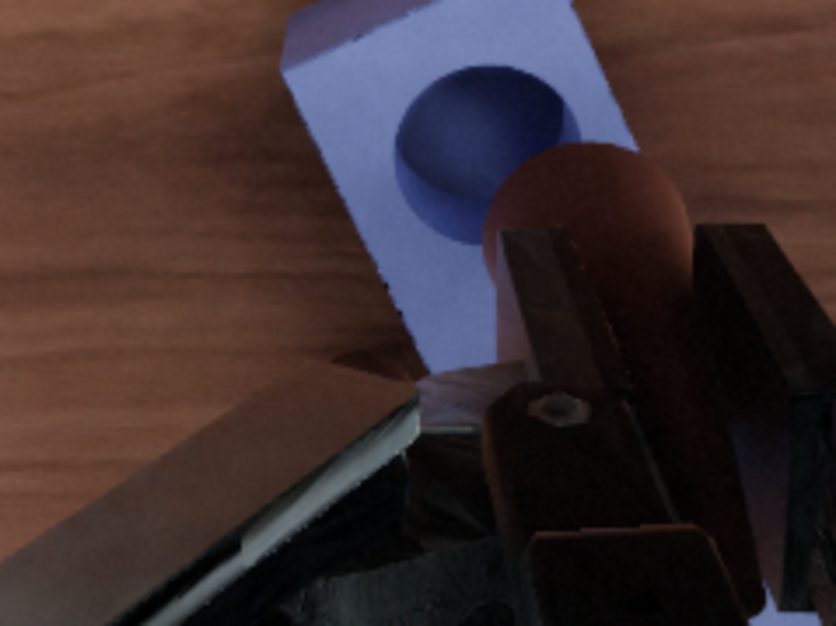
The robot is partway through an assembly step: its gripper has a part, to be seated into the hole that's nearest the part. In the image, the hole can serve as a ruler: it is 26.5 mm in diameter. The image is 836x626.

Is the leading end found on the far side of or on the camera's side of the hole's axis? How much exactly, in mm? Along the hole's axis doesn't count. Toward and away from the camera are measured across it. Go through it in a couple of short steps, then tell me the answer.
Leading end at (585, 240), hole at (487, 156)
Gap along the axis ≈ 32.0 mm
Pushed straight in, it lands at (552, 160)
Its miss has a component of 24.3 px away from the camera
Scale that way ≈ 6.82 px/mm
Offset = 24.3 / 6.82 = 3.6 mm
So: Far side, 3.6 mm
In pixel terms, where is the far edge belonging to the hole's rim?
(517, 241)
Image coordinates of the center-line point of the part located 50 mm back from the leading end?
(672, 439)
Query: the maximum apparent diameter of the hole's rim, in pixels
190 px
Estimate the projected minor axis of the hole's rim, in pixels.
180 px
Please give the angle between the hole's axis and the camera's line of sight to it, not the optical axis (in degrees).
18 degrees
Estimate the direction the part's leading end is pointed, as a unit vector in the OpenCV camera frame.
[0.01, -0.24, 0.97]
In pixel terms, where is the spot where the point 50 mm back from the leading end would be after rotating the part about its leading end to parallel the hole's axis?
(664, 432)
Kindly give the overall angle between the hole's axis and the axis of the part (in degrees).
1 degree
